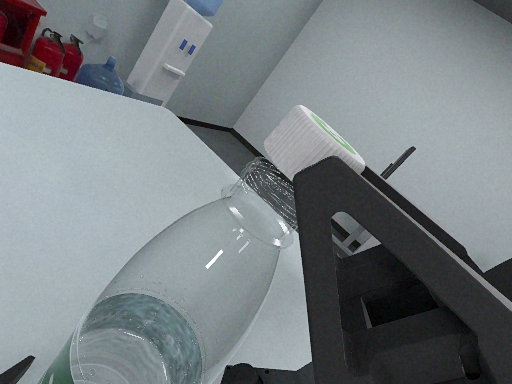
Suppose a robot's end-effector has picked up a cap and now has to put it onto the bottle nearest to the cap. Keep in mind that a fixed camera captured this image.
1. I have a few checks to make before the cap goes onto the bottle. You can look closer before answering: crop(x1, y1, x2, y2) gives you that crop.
crop(210, 110, 340, 240)
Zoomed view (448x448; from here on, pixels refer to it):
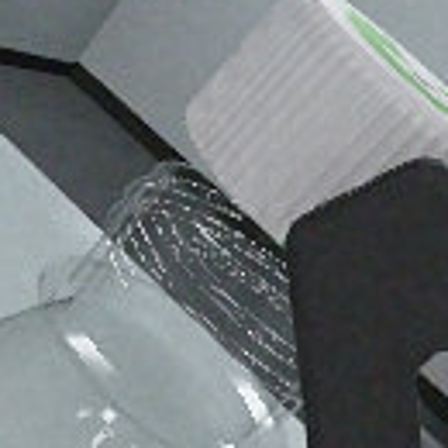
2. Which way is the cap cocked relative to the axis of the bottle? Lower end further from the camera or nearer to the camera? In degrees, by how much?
4° further
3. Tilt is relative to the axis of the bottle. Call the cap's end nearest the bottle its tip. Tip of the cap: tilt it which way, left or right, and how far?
3° to the right
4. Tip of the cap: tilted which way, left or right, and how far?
3° to the left
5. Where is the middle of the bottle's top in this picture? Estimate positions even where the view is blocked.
(265, 243)
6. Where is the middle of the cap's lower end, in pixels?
(304, 208)
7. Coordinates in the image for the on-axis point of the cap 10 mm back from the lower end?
(372, 135)
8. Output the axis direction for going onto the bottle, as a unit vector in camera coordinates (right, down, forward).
[-0.60, 0.74, 0.32]
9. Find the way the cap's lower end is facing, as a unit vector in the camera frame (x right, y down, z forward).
[-0.62, 0.69, 0.38]
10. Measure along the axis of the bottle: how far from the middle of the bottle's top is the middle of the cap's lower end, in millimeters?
5.1 mm
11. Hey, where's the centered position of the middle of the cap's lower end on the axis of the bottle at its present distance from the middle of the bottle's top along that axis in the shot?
(297, 205)
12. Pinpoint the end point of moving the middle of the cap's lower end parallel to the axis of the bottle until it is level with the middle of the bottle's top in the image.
(272, 245)
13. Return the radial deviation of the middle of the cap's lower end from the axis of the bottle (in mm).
1.7
